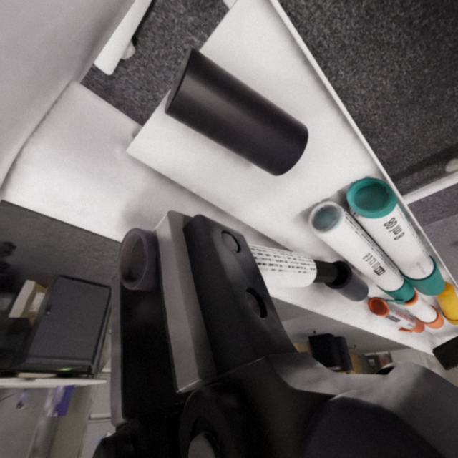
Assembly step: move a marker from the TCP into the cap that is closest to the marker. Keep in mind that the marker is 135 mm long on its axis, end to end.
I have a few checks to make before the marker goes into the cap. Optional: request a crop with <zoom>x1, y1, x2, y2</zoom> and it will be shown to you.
<zoom>290, 220, 390, 320</zoom>
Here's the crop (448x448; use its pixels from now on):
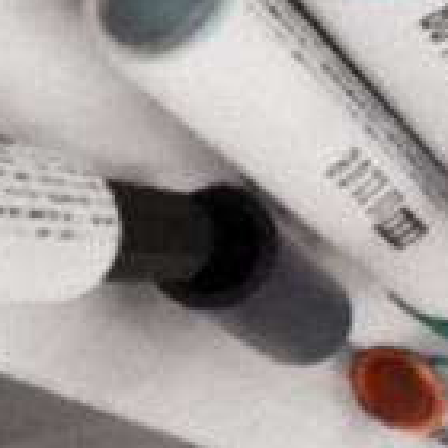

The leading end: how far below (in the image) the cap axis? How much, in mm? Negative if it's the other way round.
0.6

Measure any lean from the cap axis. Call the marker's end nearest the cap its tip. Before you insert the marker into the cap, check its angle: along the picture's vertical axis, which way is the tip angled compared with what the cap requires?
Up

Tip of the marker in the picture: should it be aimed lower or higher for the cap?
lower

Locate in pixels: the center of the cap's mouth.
(209, 245)

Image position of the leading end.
(167, 235)

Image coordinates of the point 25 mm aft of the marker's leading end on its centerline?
(96, 229)

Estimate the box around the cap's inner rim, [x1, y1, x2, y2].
[159, 197, 262, 294]

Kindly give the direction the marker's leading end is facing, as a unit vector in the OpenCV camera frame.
[0.67, 0.16, 0.72]

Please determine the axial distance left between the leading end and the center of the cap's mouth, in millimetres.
9.1

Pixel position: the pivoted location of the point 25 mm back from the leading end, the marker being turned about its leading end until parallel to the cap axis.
(92, 178)

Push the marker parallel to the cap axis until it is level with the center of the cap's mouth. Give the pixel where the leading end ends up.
(191, 254)
